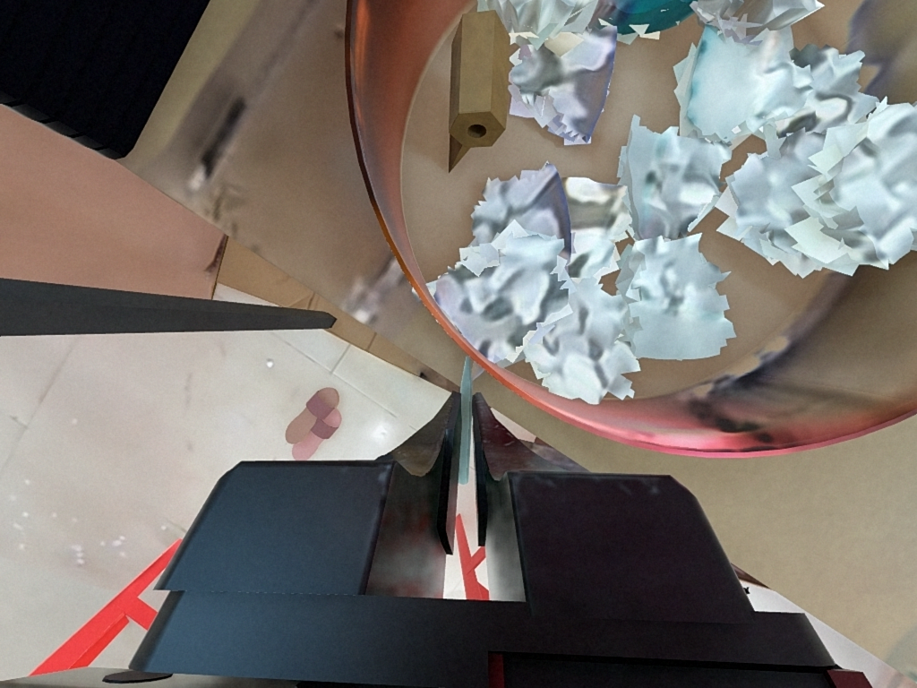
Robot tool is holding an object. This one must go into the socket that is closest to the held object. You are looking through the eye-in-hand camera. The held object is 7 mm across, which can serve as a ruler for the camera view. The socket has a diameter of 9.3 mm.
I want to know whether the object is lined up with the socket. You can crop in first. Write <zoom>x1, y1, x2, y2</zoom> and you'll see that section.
<zoom>260, 0, 720, 460</zoom>
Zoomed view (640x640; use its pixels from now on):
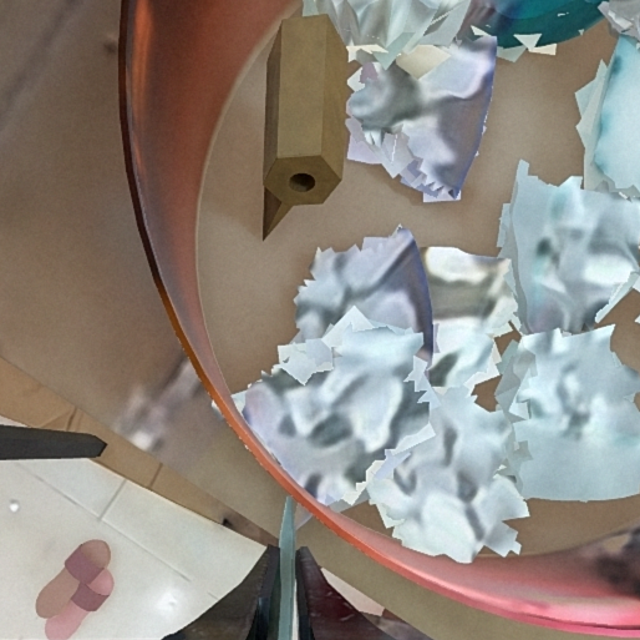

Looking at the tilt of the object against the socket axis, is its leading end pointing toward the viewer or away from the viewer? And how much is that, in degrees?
15 degrees toward

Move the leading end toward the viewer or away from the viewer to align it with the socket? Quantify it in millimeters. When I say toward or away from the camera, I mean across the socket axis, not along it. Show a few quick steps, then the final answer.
Leading end at (289, 496), socket at (301, 182)
Gap along the axis ≈ 109.1 mm
Pushed straight in, it lands at (303, 177)
Its miss has a component of 5.4 px toward the viewer
Scale that way ≈ 2.08 px/mm
Offset = 5.4 / 2.08 = 2.6 mm
So: 2.6 mm away

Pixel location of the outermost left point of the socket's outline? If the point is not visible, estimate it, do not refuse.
(288, 182)

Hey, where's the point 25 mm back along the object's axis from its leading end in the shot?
(286, 557)

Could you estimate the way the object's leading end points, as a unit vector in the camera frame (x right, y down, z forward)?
[0.03, -0.95, -0.32]
